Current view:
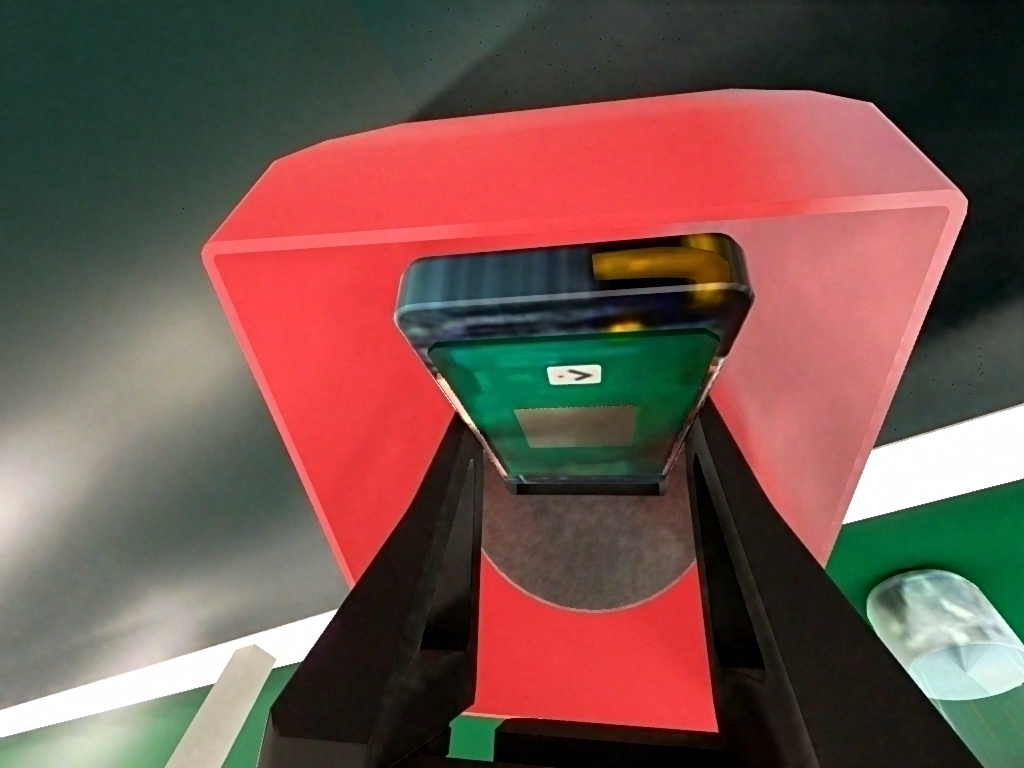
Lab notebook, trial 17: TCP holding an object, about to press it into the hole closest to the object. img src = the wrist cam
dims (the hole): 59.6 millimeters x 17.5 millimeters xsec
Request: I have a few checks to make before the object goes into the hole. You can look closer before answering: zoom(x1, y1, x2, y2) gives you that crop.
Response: zoom(300, 200, 730, 630)
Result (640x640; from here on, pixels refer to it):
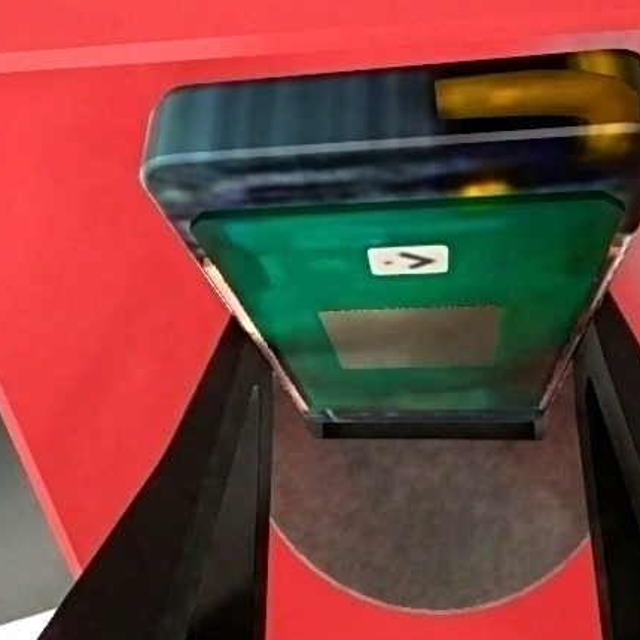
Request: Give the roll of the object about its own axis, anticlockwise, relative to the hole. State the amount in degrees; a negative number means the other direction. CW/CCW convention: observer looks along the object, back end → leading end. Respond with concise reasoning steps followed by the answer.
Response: Across its leading end, its midline runs from (315,401) to (533,400)
Matched to the hole, that would run from (315,401) to (533,400)
So it's rolled about 0°
=> 0
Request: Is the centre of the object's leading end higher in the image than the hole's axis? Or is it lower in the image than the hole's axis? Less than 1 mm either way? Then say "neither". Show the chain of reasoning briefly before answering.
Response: Leading end at (421,400), hole at (423,403)
Gap along the axis ≈ 6.0 mm
Pushed straight in, it lands at (422,406)
Its miss has a component of 2.2 px toward the bottom of the picture
Scale that way ≈ 3.98 px/mm
Offset = 2.2 / 3.98 = 0.6 mm
=> neither
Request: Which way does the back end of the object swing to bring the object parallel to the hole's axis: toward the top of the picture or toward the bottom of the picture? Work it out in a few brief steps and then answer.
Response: Leading end at (421,400)
50 mm back along its center line: (413,324)
If it were straight, that would be at (413,338)
The difference has a component of 14.6 px toward the top of the picture
At about 5.36 px/mm, that's 14.6 / 5.36 = 2.7 mm
Its back end leans asin(2.7 / 50) = 3° that way, so its leading end points toward the bottom of the picture
=> down
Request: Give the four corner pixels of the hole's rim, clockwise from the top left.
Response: (307,370), (544,368), (550,440), (304,438)
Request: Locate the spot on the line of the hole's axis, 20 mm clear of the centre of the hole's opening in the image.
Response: (420,384)
